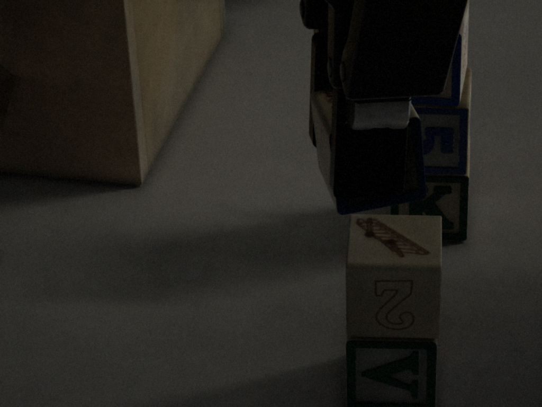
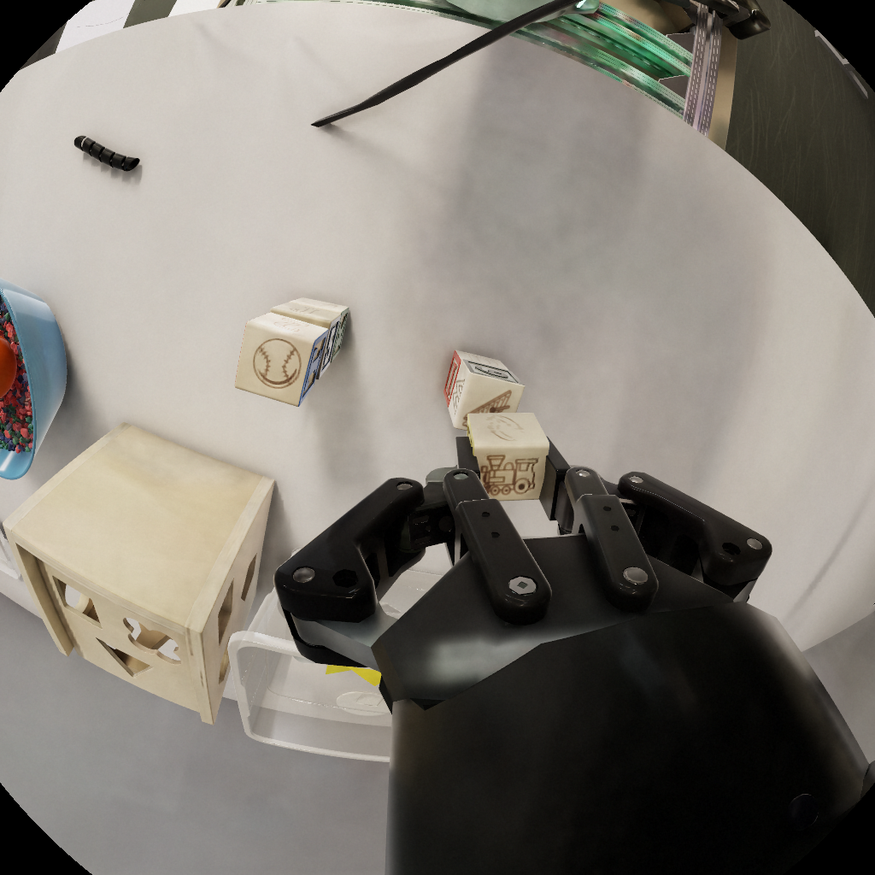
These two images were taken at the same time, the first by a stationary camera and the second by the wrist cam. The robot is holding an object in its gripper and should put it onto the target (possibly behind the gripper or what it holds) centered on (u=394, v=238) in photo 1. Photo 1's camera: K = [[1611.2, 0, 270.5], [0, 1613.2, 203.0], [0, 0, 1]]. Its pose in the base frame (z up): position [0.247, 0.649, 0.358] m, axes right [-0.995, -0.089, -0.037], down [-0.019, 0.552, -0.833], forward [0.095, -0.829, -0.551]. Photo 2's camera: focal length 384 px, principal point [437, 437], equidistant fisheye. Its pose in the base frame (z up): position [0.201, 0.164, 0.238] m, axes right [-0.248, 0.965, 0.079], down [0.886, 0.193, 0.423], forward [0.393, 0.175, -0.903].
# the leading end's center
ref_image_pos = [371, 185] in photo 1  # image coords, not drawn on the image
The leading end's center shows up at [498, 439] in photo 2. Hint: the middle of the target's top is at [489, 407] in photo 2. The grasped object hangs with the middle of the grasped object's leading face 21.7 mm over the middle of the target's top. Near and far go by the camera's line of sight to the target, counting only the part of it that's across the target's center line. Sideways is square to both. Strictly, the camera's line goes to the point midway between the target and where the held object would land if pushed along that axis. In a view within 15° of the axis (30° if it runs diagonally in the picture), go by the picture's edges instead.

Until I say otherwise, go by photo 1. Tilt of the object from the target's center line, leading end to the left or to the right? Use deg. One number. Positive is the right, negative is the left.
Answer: 5

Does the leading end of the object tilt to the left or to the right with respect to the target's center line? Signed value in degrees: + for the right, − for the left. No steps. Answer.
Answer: 5

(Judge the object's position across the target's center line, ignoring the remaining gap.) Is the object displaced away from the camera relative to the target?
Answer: No

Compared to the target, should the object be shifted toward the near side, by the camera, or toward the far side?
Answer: Toward the far side, 2 mm.

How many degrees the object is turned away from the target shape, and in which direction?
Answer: 15° counterclockwise

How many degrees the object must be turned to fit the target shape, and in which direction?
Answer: 15° clockwise

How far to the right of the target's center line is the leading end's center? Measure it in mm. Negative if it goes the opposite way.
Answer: -7

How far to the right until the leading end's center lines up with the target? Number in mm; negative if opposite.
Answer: 7

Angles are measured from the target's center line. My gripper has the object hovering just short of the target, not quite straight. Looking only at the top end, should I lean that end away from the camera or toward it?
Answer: Toward the camera.

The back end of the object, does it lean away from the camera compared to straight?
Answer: Yes
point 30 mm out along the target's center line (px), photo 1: [395, 159]
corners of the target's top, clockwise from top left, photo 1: [349, 212], [442, 213], [442, 267], [344, 264]
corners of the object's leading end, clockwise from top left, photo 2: [467, 412], [533, 411], [527, 464], [465, 465]
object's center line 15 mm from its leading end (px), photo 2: [504, 456]
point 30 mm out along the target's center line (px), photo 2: [504, 431]
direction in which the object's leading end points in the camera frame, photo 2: [-0.02, -0.49, 0.87]
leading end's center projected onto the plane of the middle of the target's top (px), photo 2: [489, 421]
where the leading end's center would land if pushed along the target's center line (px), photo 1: [372, 241]
